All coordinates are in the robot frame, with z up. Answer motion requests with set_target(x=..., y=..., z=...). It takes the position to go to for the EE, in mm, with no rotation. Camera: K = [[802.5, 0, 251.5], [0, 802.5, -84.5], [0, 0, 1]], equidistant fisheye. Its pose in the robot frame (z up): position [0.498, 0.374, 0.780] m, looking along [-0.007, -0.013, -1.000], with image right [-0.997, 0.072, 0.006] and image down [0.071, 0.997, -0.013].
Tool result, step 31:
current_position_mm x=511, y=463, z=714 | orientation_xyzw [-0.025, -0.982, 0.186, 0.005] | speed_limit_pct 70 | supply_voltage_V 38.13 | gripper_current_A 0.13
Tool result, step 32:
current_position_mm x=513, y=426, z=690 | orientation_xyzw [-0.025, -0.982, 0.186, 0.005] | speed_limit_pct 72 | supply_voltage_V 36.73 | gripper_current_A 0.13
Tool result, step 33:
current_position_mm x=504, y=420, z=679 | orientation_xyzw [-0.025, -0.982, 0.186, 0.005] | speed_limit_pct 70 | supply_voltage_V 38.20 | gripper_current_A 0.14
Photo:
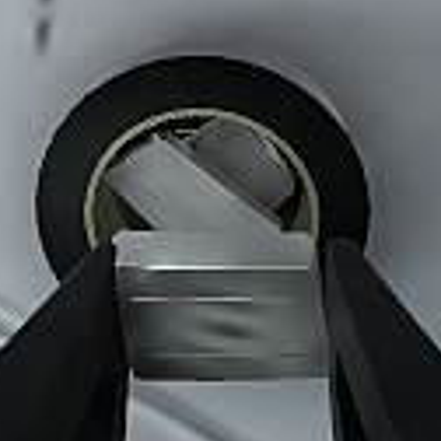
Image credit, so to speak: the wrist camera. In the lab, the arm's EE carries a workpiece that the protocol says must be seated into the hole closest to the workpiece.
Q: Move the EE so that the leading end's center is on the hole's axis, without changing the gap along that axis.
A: set_target(x=509, y=420, z=679)
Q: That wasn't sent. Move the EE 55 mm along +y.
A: set_target(x=504, y=475, z=679)
